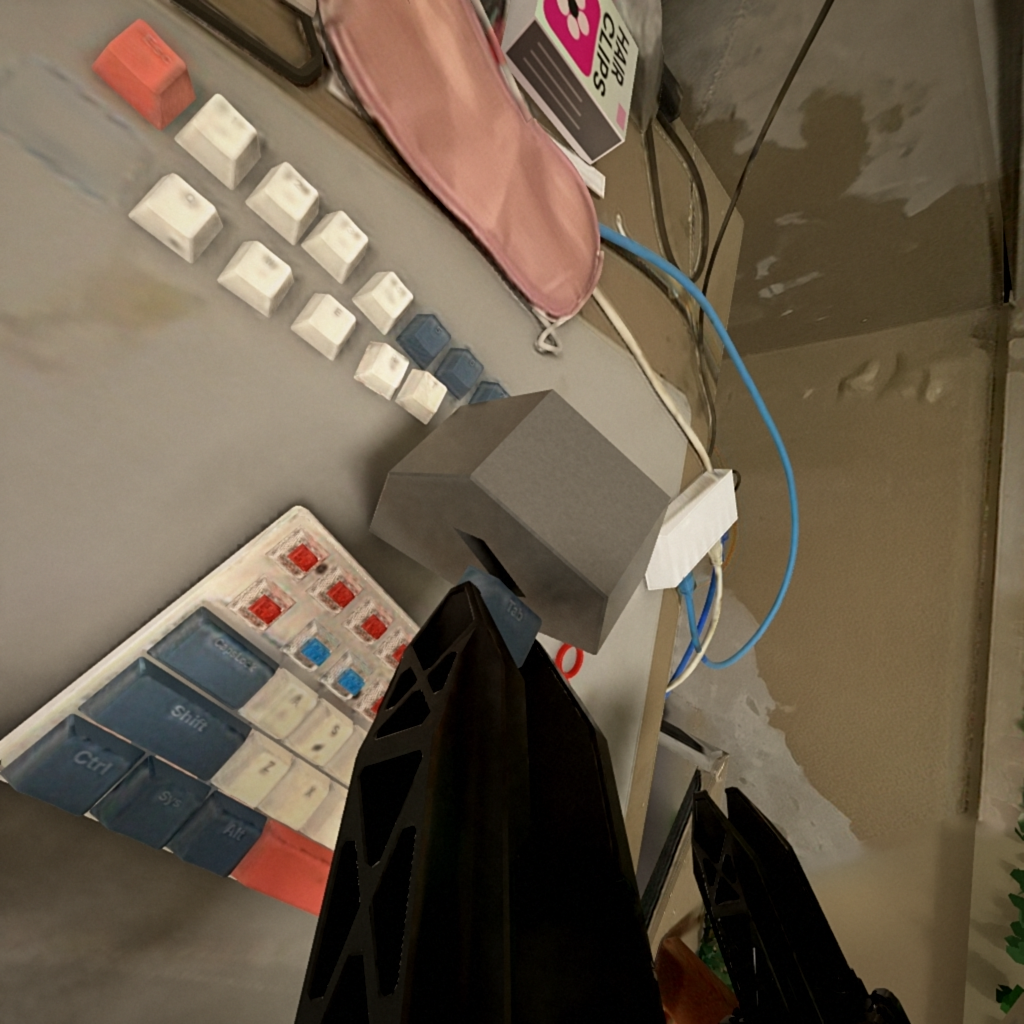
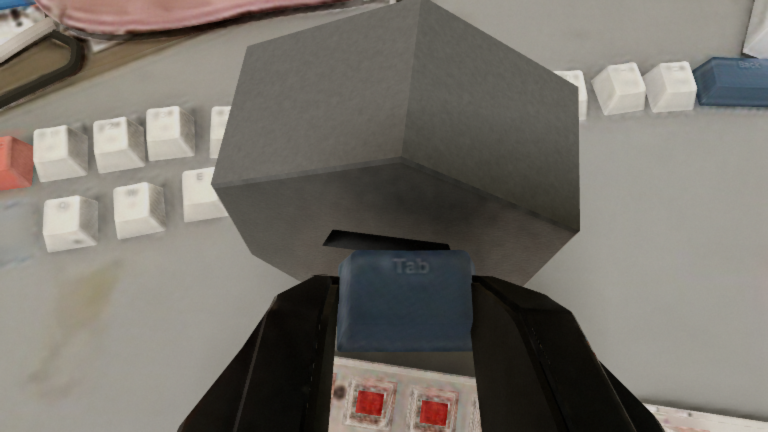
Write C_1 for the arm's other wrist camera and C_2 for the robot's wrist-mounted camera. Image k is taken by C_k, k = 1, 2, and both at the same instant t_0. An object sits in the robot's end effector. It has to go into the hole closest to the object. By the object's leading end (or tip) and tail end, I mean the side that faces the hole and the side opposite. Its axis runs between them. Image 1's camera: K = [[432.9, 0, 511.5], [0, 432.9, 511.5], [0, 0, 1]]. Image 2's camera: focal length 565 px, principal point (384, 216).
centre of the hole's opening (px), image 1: (493, 566)
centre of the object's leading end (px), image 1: (511, 594)
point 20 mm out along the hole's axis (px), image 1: (447, 623)
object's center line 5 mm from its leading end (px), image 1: (502, 611)
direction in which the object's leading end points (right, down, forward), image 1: [0.48, -0.78, 0.40]
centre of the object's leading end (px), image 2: (408, 254)
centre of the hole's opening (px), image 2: (389, 245)
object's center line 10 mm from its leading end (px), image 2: (410, 303)
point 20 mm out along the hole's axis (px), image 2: (377, 338)
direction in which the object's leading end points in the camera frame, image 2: [-0.01, -0.90, 0.43]
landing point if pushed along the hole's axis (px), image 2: (410, 233)
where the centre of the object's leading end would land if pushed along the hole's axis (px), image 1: (521, 582)
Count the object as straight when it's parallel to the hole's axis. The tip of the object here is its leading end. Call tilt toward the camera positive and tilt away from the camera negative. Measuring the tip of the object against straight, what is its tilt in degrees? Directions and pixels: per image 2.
-3°
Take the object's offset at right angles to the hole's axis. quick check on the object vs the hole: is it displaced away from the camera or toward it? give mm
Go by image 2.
toward the camera, 9 mm
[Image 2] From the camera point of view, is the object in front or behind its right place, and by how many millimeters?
In front, 9 mm
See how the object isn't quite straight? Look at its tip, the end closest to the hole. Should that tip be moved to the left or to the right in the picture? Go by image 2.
Right
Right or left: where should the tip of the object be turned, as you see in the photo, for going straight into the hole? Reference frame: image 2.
right
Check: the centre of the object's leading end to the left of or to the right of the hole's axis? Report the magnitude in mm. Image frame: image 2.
4 mm right
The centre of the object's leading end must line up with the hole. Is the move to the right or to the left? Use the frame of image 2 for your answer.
left
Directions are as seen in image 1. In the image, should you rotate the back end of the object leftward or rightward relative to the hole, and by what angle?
Leftward, 8°
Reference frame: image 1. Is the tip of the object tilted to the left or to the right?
The tip is tilted to the left.
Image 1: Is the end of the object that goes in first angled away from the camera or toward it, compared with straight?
toward
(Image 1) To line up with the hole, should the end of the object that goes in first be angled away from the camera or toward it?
away
